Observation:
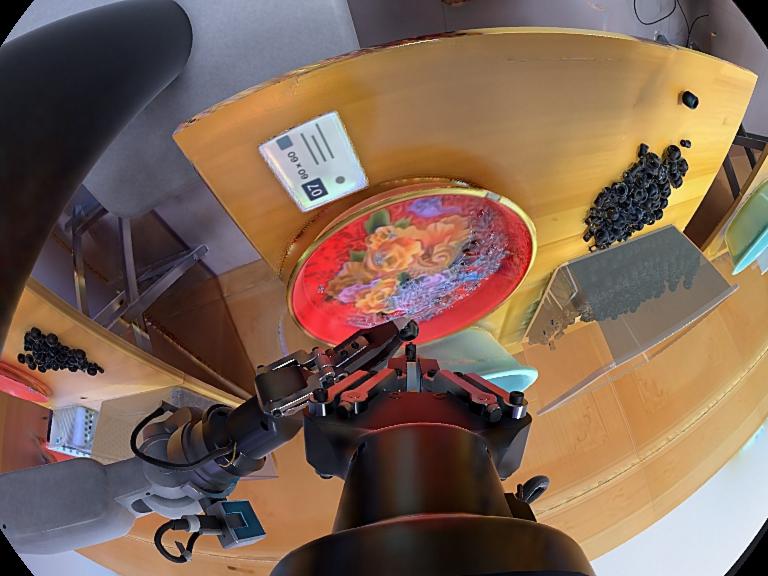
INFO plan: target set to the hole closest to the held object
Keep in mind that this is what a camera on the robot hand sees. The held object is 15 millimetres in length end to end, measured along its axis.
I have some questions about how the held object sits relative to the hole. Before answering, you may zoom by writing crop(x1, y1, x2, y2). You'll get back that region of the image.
crop(350, 310, 450, 410)
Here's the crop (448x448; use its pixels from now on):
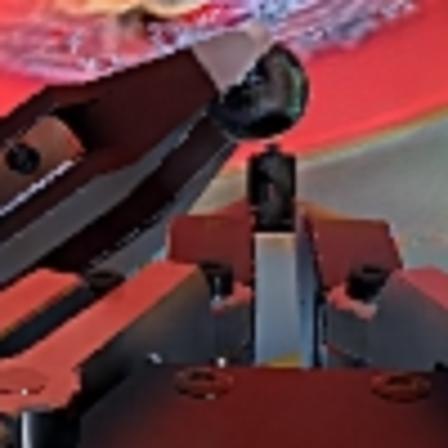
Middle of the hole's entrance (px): (267, 126)
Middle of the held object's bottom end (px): (273, 143)
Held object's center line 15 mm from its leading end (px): (270, 233)
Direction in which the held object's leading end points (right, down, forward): [0.04, -0.95, 0.31]
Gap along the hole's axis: 4 mm
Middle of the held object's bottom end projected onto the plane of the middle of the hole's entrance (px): (266, 121)

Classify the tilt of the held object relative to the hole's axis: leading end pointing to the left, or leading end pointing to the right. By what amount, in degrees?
Right, 17 degrees

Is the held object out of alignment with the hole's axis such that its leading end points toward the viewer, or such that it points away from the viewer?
Toward

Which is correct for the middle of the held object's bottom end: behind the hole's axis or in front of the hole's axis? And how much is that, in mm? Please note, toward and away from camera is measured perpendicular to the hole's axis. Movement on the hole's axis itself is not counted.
In front, 2 mm
